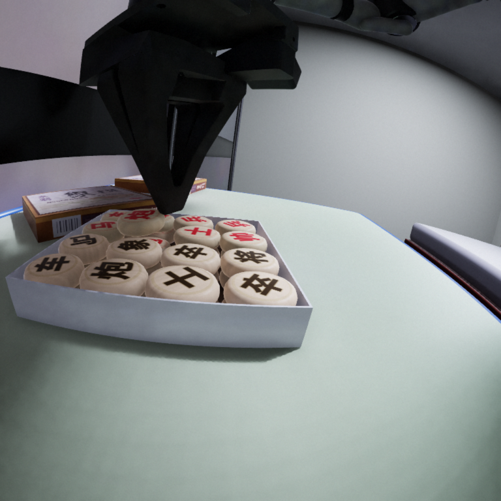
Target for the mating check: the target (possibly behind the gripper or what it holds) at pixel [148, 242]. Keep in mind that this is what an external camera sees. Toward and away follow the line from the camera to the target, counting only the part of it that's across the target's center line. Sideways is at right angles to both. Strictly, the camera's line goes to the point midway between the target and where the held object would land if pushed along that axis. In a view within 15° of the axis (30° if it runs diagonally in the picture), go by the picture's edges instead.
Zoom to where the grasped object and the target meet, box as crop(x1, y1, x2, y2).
crop(100, 170, 200, 270)
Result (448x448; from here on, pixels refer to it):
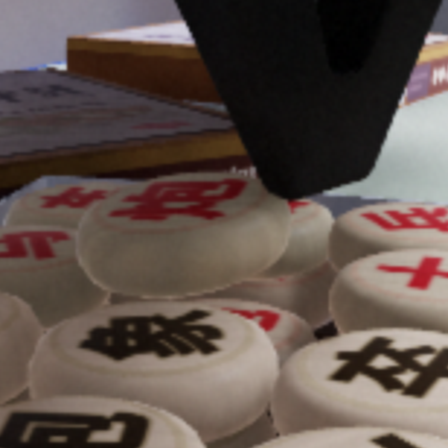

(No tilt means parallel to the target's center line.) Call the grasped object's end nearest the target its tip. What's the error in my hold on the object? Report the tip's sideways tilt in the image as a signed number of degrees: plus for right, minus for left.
6.9°

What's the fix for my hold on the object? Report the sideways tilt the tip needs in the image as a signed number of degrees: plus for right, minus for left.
-6.9°

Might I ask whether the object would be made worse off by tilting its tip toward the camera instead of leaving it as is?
No

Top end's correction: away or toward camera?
away

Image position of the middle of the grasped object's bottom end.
(187, 262)

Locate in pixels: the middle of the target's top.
(217, 325)

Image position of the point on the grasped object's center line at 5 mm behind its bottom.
(182, 223)

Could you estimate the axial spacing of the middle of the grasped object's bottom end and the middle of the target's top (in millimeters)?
8.8 mm

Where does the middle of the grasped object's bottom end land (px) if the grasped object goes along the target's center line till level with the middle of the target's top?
(188, 331)

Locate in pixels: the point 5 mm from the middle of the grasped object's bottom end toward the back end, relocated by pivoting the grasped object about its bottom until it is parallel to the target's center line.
(187, 222)
